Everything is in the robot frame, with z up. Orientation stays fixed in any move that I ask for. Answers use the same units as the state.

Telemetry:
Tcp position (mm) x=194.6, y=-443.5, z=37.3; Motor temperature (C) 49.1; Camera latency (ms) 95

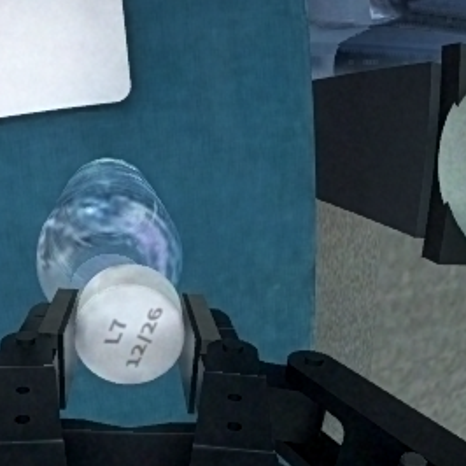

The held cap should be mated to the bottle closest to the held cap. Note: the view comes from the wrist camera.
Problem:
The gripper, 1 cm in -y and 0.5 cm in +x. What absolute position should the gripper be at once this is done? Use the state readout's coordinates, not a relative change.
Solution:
x=199.6, y=-453.5, z=37.3
